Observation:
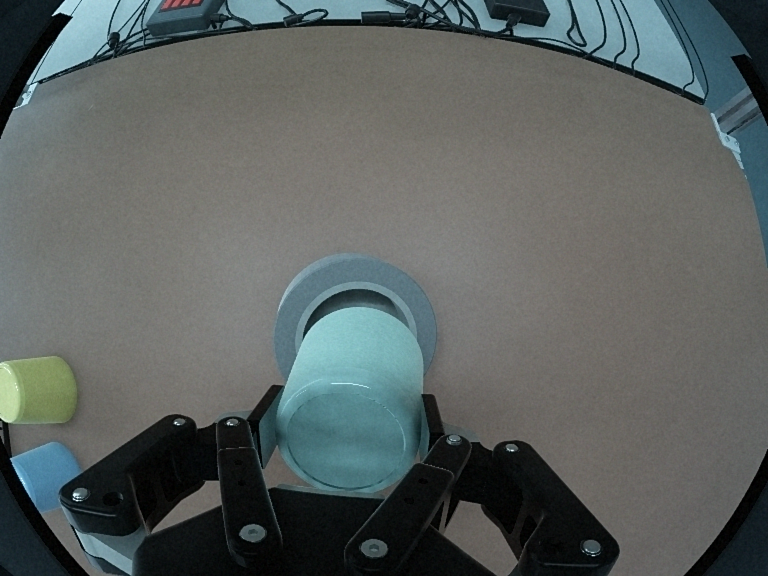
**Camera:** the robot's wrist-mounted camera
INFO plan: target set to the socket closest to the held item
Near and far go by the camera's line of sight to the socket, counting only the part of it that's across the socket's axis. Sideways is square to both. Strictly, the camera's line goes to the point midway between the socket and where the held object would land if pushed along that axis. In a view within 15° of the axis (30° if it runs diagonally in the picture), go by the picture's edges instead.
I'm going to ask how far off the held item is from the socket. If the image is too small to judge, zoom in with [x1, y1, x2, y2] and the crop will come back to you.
[230, 240, 460, 470]
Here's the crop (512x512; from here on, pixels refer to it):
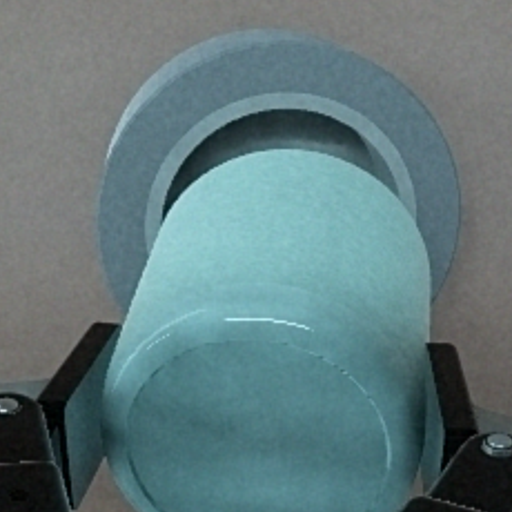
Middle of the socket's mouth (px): (283, 228)
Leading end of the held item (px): (289, 285)
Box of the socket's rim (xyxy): [161, 108, 401, 338]
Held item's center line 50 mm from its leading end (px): (271, 375)
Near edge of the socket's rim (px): (238, 117)
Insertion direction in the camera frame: [-0.21, -0.18, 0.96]
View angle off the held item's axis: 22.4°
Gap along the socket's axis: 37.0 mm
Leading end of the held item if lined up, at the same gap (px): (304, 273)
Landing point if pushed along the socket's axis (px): (271, 239)

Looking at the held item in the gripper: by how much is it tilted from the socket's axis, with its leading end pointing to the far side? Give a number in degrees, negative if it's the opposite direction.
5.4

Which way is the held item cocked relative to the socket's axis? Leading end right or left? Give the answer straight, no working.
Right

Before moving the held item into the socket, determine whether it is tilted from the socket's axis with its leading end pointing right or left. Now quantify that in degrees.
Right, 11.7°

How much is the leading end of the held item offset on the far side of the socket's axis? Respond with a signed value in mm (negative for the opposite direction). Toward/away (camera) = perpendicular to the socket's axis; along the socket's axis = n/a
1.6
